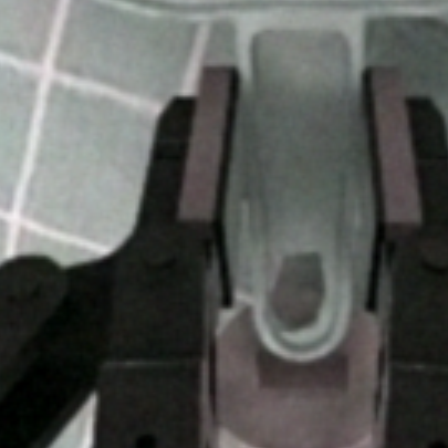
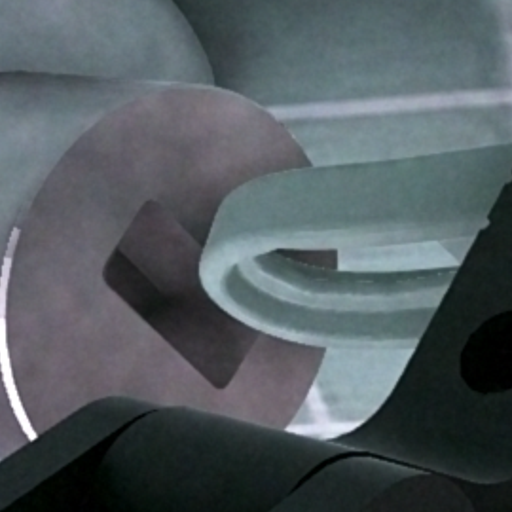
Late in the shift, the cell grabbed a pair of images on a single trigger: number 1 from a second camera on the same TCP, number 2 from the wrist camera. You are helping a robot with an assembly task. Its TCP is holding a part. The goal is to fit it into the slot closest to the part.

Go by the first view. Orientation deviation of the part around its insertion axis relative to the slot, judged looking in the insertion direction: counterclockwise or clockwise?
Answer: counterclockwise

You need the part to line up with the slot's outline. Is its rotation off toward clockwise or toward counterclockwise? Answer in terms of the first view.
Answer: It's off toward counterclockwise.

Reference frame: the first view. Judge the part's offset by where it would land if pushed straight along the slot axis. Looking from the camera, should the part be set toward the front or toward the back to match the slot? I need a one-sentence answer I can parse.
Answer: It should be set toward the front.

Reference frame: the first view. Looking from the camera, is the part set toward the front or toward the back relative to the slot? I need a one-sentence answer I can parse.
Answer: It is set toward the back.

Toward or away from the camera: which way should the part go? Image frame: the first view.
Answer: Toward the camera

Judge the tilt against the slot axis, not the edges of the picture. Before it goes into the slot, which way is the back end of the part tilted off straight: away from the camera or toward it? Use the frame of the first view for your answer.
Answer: The back end is tilted 14° away from the camera.
